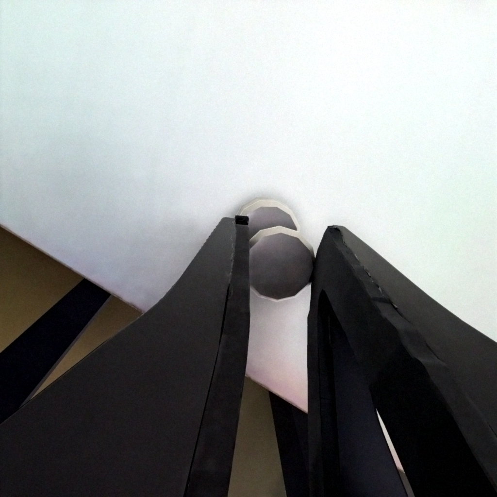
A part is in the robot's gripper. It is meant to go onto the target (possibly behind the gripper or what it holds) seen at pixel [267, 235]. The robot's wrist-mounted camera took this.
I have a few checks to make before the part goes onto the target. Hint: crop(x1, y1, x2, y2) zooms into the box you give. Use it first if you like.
crop(180, 150, 350, 320)
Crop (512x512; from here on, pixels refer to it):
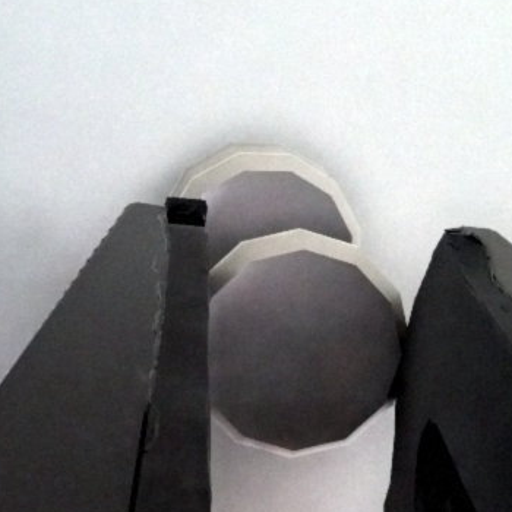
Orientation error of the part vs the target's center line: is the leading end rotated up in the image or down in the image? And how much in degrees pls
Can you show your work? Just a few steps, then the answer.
Leading end at [292, 337]
10 mm back along its center line: [307, 371]
If it were straight, that would be at [311, 380]
The difference has a component of 9.5 px up in the image
At about 14.66 px/mm, that's 9.5 / 14.66 = 0.6 mm
Its tail end leans asin(0.6 / 10) = 3° that way, so its leading end points down in the image
=> 3 degrees down
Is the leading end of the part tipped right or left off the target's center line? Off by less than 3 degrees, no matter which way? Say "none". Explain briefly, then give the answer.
Leading end at [292, 337]
10 mm back along its center line: [307, 371]
If it were straight, that would be at [311, 380]
The difference has a component of 3.7 px left
At about 15.31 px/mm, that's 3.7 / 15.31 = 0.2 mm
Its tail end leans asin(0.2 / 10) = 1° that way, so its leading end points right
=> none
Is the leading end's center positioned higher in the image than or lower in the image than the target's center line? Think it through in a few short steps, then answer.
Leading end at [292, 337], target at [264, 257]
Gap along the axis ≈ 9.0 mm
Pushed straight on, it lands at [278, 306]
Its miss has a component of 48.6 px down in the image
Scale that way ≈ 12.1 px/mm
Offset = 48.6 / 12.1 = 4.0 mm
=> lower
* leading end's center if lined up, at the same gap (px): [277, 284]
